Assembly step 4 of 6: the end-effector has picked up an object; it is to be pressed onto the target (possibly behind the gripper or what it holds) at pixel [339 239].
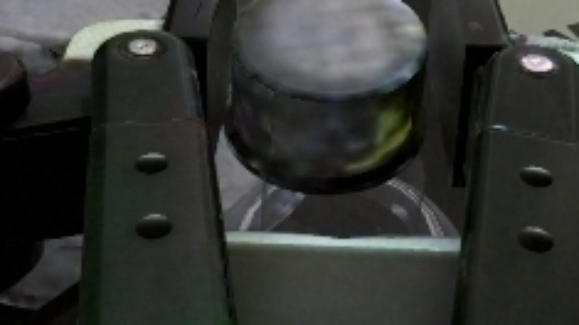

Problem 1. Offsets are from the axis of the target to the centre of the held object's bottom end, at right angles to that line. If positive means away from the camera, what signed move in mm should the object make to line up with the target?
-6.1 mm
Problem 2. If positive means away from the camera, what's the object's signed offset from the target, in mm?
+6.1 mm
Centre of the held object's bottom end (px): (325, 122)
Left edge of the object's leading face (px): (223, 117)
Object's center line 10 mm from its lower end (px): (327, 74)
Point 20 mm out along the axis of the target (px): (345, 150)
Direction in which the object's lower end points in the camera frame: [-0.06, 0.82, 0.56]
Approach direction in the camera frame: [-0.06, 0.83, 0.56]
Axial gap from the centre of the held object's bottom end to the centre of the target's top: 19.9 mm
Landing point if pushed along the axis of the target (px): (320, 210)
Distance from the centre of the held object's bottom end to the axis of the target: 7.0 mm
